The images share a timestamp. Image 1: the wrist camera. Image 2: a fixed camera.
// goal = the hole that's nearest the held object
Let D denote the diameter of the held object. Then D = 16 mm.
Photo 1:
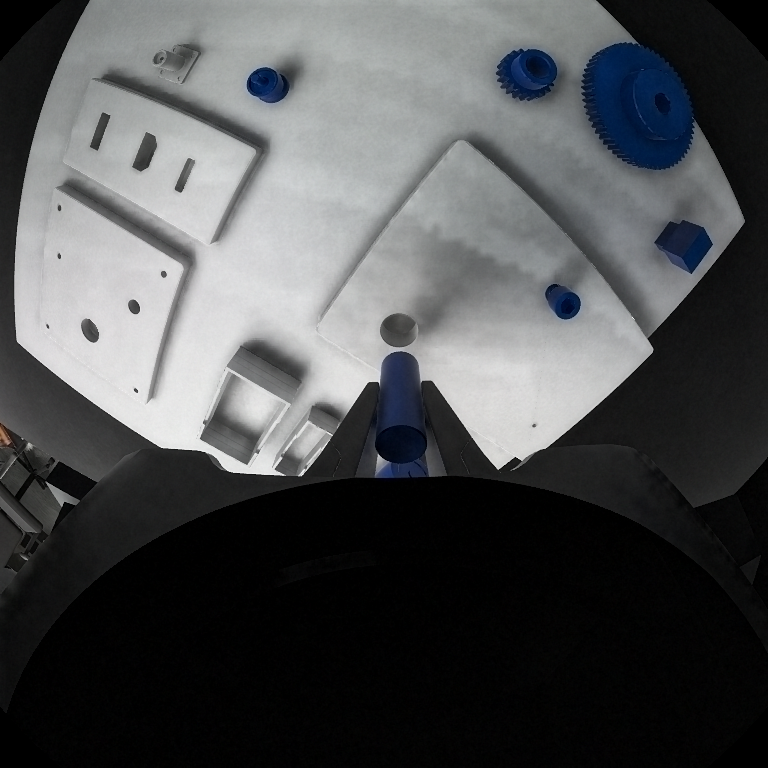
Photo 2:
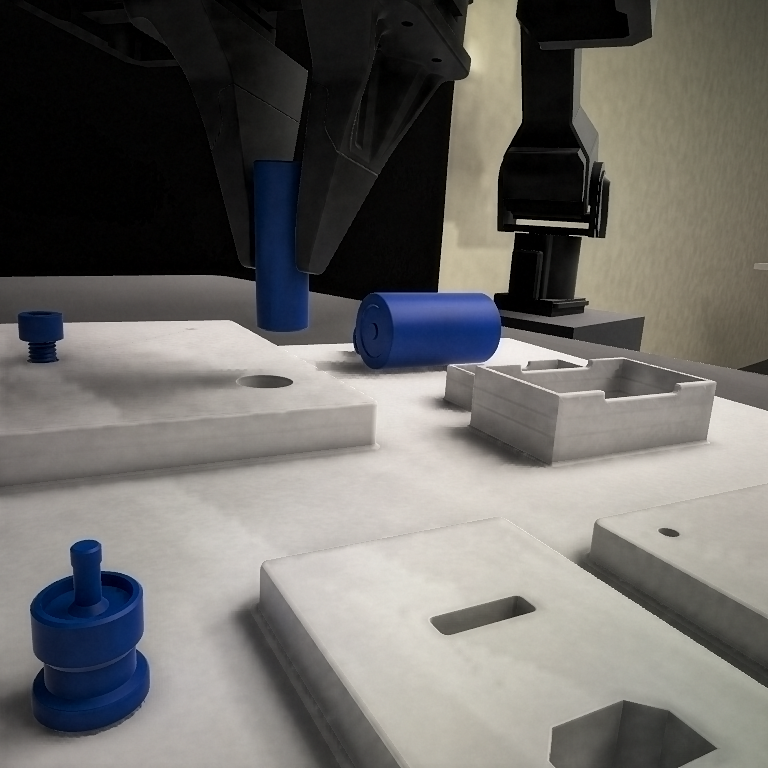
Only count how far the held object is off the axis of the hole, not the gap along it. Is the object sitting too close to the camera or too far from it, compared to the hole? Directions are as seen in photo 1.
Too far
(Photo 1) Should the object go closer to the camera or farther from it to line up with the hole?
Closer
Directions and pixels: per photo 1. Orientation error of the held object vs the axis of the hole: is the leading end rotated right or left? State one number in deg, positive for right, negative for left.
0
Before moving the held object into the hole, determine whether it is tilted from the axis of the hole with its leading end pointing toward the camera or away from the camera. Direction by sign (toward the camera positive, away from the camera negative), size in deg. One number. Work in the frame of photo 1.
-3
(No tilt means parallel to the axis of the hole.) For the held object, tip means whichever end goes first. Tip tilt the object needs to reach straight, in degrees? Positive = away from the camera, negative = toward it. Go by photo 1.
-3°
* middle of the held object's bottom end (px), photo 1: (400, 367)
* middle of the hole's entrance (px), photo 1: (399, 330)
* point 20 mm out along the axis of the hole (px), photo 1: (399, 353)
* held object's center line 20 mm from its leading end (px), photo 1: (400, 393)
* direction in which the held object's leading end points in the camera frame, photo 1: [0.03, -0.53, 0.85]
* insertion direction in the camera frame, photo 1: [0.04, -0.57, 0.82]
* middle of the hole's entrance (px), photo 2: (264, 381)
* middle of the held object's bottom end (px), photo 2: (282, 327)
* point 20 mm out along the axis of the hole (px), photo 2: (266, 315)
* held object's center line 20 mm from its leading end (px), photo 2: (282, 262)
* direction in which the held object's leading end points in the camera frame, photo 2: [-0.03, 0.96, 0.28]
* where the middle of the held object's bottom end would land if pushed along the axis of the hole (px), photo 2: (281, 375)
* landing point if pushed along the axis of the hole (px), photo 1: (399, 350)
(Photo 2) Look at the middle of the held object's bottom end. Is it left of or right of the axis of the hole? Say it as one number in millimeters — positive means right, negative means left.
+5.1
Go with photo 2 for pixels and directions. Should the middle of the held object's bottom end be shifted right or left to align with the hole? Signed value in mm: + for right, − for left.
-5.1
